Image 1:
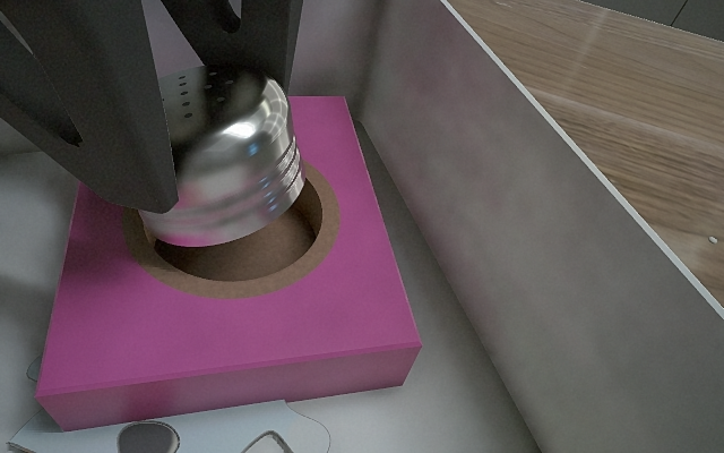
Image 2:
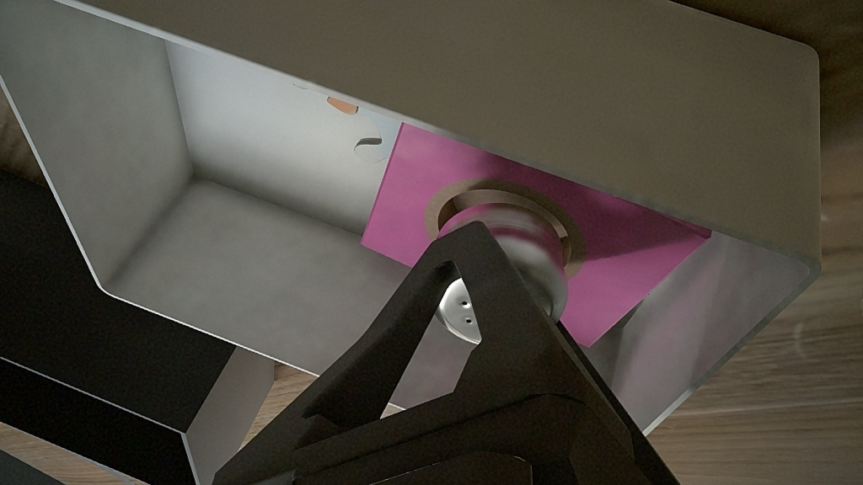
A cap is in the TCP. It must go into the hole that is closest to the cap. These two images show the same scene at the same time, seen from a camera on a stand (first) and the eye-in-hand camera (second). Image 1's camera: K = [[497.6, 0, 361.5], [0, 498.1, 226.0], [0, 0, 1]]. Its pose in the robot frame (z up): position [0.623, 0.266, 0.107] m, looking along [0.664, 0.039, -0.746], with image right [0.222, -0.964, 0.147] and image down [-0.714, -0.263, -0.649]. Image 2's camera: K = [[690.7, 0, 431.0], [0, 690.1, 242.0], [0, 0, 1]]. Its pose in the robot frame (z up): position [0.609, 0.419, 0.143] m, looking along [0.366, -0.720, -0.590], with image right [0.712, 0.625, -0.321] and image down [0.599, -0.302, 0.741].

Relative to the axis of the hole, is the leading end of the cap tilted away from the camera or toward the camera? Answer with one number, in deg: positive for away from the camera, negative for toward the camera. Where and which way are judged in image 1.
-10
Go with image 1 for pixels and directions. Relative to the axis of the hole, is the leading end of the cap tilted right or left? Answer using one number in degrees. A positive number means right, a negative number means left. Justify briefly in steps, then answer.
Leading end at [225, 188]
20 mm back along its center line: [187, 99]
If it were straight, that would be at [218, 106]
The difference has a component of 31.1 px left
At about 5.99 px/mm, that's 31.1 / 5.99 = 5.2 mm
Its rear end leans asin(5.2 / 20) = 15° that way, so its leading end points right
So: 15
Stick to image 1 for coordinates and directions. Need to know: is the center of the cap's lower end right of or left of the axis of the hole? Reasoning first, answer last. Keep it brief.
Leading end at [225, 188], hole at [236, 209]
Gap along the axis ≈ 6.7 mm
Pushed straight in, it lands at [227, 210]
Its miss has a component of 9.0 px left
Scale that way ≈ 4.84 px/mm
Offset = 9.0 / 4.84 = 1.9 mm
So: Left
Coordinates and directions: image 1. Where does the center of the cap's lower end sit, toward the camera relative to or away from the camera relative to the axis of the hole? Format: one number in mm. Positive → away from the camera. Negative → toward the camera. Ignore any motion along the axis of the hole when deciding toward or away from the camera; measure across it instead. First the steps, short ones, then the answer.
Image 1: leading end at [225, 188], hole at [236, 209]
Image 2: leading end at [497, 253], hole at [502, 238]
Let g be the gap along the axis, d the offset away from image 1's camera, and s the offset to the right in image 1
s ≈ -1.9 mm
In image 1 it looks 4.4 mm out along the axis: 0.67 g + 0.74 d + 0.01 s = 4.4
In image 2 it looks 0.1 mm across the axis (right is positive): 0.99 d - 0.14 s = 0.1
Solving: g = 6.8 mm, d = -0.2 mm
So: -0.2
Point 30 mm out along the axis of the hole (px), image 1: [228, 89]
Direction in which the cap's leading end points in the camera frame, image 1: [0.15, 0.73, 0.67]
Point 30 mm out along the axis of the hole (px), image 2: [470, 329]
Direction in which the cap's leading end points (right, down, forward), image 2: [0.08, -0.64, 0.77]
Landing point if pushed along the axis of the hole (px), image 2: [504, 234]
